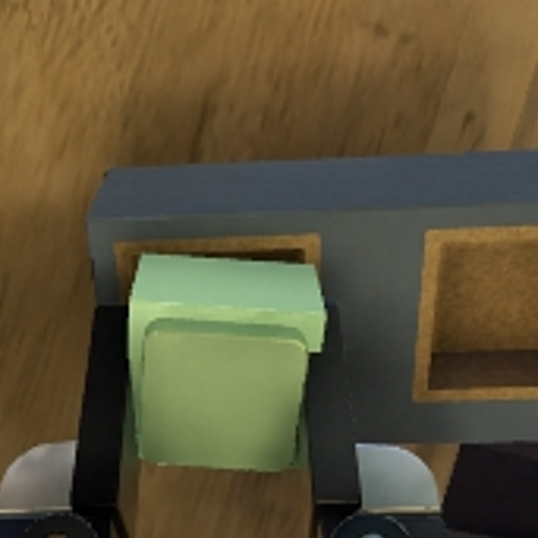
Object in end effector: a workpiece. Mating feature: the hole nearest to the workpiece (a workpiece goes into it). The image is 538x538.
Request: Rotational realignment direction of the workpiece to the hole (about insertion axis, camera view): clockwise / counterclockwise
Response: counterclockwise
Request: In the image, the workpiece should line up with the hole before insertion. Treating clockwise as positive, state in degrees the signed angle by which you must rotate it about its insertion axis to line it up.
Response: -6°
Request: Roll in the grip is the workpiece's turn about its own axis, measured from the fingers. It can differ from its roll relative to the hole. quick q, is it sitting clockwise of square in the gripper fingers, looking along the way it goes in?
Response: yes
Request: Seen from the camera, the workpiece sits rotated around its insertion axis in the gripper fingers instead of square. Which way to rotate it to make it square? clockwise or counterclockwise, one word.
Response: counterclockwise
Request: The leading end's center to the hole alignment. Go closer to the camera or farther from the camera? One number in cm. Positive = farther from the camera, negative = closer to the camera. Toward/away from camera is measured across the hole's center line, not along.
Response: +0.02
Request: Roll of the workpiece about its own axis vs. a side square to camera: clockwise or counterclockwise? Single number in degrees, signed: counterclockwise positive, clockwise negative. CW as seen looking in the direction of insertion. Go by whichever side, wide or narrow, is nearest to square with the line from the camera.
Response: -3
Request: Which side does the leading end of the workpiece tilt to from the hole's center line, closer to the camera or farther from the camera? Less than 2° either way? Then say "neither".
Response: neither
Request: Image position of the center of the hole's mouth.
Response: [220, 327]
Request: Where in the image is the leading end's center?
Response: [222, 333]
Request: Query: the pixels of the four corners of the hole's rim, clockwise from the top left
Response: [130, 255], [304, 248], [303, 393], [145, 397]
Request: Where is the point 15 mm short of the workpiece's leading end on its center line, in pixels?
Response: [221, 376]
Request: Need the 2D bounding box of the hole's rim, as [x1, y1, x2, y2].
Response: [130, 248, 304, 397]
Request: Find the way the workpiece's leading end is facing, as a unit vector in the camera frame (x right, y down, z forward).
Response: [0.04, -0.44, 0.90]
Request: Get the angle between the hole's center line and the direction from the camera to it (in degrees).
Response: 30
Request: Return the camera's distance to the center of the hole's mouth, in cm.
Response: 14.7 cm
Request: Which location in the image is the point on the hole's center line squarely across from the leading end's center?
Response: [220, 334]
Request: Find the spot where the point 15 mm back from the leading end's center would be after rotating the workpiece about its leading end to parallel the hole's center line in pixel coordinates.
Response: [221, 376]
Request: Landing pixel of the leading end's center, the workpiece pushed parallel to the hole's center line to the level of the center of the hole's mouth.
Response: [222, 326]
